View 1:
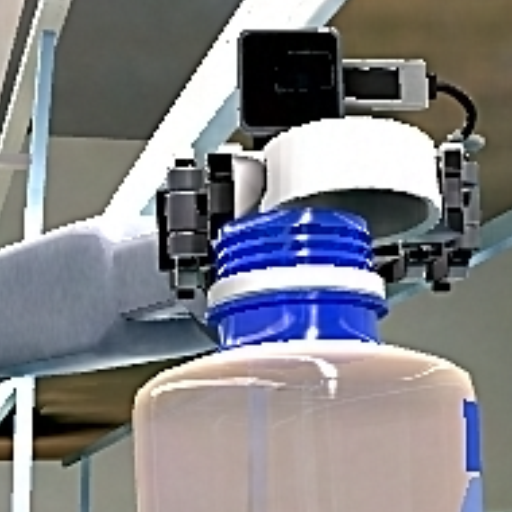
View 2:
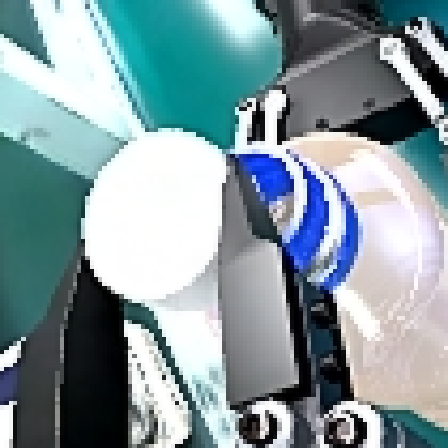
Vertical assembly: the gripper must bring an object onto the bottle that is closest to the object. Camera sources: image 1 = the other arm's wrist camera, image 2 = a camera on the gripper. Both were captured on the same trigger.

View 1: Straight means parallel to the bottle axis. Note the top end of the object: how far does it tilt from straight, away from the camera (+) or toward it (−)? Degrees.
4°

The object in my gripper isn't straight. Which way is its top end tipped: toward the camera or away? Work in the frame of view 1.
Away from the camera.

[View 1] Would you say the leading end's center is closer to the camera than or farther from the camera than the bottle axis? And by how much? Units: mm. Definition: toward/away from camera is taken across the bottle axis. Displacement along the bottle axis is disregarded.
3.1 mm farther

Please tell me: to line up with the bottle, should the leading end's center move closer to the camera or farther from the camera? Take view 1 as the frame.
closer

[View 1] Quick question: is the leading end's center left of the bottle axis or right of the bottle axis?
right

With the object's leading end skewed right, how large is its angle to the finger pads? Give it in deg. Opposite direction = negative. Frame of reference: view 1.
0
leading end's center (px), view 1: (351, 221)
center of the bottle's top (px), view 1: (293, 229)
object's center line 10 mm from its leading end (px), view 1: (348, 175)
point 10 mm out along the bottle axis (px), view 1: (290, 182)
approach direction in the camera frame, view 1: [0.04, 0.99, -0.11]
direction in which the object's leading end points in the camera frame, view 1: [0.04, 0.98, -0.18]
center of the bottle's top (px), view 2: (241, 205)
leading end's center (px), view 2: (191, 231)
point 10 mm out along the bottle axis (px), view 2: (217, 188)
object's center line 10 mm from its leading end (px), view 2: (165, 218)
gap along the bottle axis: 2.0 mm
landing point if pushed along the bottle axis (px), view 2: (196, 234)
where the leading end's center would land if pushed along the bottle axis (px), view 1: (352, 230)

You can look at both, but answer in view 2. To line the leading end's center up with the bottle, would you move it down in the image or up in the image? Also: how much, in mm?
10.7 mm up

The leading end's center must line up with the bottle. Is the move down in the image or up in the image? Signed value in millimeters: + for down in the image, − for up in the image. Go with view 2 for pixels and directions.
-10.7
